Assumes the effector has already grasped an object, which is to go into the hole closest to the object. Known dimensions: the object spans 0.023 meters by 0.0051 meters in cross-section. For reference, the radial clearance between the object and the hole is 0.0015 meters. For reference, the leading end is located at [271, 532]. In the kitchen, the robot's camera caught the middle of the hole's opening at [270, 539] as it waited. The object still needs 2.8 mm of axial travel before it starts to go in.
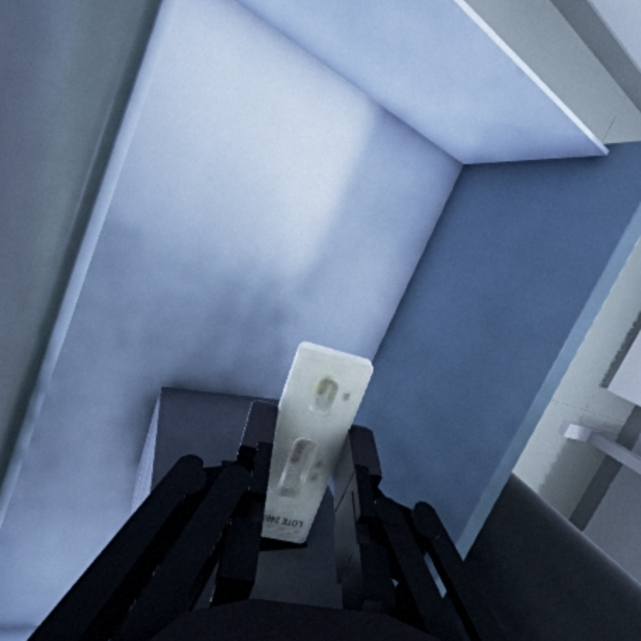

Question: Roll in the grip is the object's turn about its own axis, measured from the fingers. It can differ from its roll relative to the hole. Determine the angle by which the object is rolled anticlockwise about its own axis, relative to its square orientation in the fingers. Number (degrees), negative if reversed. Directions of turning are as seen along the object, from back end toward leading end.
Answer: 0
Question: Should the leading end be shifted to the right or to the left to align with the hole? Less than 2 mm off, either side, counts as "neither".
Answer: neither
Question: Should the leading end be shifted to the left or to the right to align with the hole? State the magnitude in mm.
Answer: 0.4 mm right
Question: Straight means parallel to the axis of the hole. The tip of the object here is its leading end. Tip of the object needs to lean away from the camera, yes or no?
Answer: No
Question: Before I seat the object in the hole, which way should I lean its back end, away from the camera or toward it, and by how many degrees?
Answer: Away from the camera, by 3 degrees.
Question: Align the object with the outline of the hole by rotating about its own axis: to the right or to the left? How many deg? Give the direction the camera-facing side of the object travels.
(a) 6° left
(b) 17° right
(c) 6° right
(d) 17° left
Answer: b
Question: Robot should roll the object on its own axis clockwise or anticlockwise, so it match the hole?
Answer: anticlockwise
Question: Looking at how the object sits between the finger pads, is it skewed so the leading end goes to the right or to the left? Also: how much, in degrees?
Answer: 0°
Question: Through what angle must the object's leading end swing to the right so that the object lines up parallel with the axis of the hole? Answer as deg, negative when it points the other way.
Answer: 0
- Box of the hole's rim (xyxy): [230, 527, 308, 553]
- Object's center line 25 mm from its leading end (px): [293, 472]
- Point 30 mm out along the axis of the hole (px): [298, 464]
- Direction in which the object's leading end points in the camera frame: [-0.32, 0.92, 0.22]
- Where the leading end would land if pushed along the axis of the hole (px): [269, 539]
